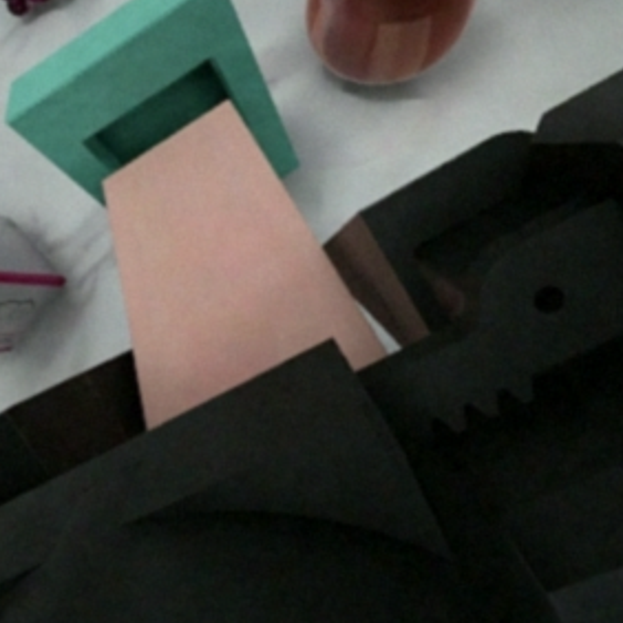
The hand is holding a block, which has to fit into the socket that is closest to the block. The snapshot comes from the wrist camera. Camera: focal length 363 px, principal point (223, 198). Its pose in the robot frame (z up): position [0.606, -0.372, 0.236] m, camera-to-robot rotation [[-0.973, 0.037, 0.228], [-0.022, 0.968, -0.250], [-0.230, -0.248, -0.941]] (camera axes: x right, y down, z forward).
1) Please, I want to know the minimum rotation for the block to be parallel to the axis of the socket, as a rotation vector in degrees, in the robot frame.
[6, 2, 3]
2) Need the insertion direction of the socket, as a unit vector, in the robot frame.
[0.47, -0.77, -0.43]
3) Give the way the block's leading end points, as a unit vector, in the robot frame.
[0.44, -0.84, -0.32]
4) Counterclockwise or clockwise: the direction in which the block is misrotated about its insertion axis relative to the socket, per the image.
counterclockwise
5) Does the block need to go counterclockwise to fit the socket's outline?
No
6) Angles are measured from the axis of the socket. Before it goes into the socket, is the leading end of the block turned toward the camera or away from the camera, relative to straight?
toward
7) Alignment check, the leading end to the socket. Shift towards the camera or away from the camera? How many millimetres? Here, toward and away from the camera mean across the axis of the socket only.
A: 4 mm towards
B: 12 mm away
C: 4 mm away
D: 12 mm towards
D
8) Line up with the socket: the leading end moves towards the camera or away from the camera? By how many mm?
12 mm towards
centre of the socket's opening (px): (184, 150)
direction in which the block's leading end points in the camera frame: [-0.33, -0.72, 0.61]
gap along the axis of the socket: 7 mm
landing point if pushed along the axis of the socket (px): (194, 169)
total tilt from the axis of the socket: 7°
